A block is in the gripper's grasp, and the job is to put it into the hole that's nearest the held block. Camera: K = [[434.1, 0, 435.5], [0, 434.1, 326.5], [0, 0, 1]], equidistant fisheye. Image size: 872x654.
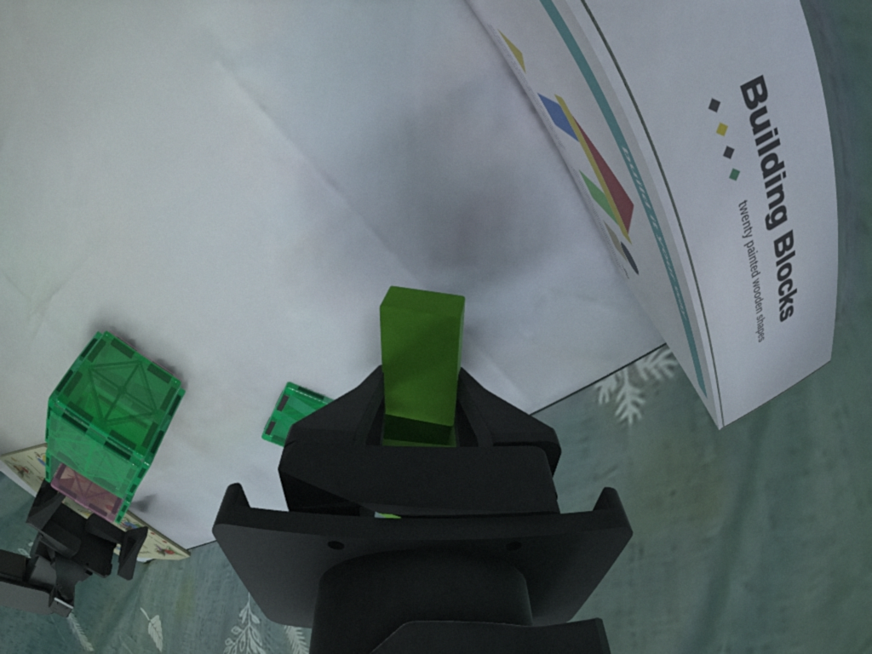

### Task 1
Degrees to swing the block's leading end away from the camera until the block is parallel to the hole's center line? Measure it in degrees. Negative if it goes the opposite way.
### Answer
-2
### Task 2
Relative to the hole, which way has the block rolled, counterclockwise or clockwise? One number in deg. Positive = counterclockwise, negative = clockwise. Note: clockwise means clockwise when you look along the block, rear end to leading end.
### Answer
-11
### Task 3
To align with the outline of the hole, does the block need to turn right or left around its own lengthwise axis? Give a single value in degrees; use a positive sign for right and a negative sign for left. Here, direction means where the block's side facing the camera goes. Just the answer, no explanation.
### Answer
+11
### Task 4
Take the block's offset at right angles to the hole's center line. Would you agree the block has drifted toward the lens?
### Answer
Yes
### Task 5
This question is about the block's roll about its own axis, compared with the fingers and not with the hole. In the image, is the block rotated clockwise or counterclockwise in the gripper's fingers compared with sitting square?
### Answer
clockwise
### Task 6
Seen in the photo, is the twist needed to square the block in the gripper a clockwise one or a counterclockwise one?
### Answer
It's a counterclockwise twist.
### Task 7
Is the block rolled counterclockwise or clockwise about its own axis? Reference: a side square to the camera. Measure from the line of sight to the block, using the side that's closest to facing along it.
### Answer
Clockwise
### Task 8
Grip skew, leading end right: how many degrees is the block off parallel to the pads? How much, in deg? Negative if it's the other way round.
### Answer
-1
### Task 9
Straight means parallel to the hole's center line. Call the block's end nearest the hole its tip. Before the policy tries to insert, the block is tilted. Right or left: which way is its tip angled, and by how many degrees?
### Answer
Right, 6 degrees
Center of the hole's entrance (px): (420, 426)
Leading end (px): (421, 408)
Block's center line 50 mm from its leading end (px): (428, 318)
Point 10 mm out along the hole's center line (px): (424, 414)
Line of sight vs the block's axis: 42 degrees
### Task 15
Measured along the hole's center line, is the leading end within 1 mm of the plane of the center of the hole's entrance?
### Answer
No
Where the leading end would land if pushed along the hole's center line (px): (413, 440)
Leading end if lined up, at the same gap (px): (429, 394)
